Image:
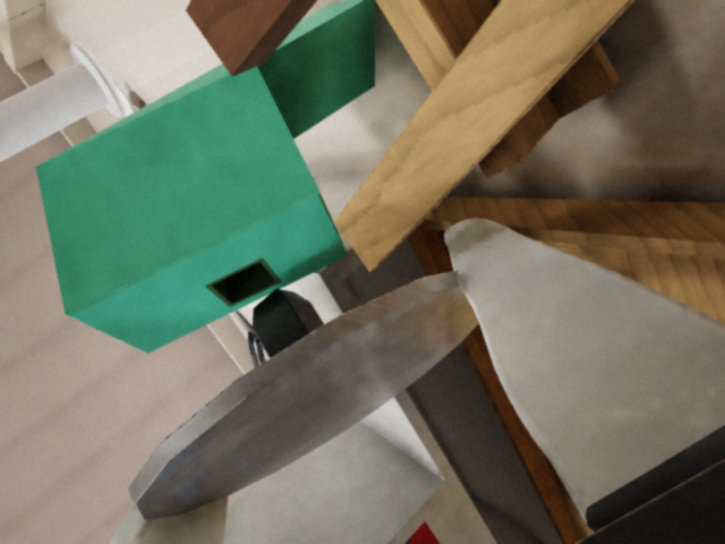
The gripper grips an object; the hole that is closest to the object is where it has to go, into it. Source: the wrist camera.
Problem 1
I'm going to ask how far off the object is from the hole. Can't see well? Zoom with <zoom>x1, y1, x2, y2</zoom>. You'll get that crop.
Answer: <zoom>160, 250, 370, 460</zoom>
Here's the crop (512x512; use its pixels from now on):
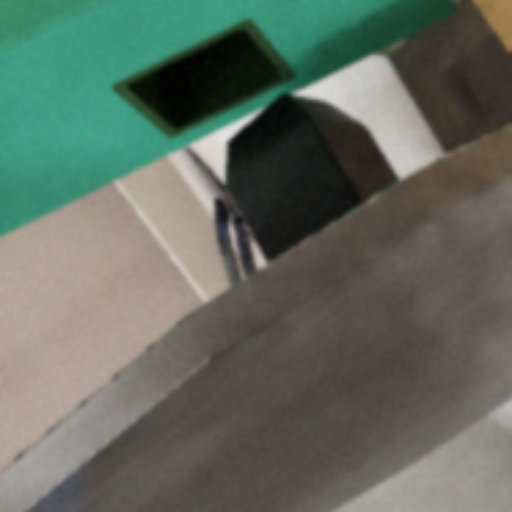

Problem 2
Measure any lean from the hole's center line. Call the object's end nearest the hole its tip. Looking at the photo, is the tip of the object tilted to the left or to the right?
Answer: To the left.

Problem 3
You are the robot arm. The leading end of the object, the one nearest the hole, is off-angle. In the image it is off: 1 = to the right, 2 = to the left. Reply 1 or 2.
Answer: 2

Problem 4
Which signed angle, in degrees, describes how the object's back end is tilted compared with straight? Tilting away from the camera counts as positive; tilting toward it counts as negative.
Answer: +3°

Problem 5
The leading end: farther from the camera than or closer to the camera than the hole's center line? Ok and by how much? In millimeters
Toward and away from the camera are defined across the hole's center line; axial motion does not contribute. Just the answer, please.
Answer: Farther, 5 mm

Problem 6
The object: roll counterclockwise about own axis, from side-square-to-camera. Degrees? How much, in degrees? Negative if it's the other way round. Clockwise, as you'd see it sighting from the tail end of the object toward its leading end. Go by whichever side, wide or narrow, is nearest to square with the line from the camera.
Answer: +25

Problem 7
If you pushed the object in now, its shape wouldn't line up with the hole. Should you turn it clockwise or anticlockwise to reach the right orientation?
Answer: Turn it clockwise.
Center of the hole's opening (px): (208, 81)
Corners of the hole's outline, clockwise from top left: (124, 85), (243, 27), (285, 77), (176, 130)
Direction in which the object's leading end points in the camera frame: [-0.53, -0.77, 0.35]
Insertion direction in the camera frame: [-0.41, -0.81, 0.43]
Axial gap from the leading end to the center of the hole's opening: 3 mm
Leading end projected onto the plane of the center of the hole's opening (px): (263, 89)
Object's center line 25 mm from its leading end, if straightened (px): (381, 383)
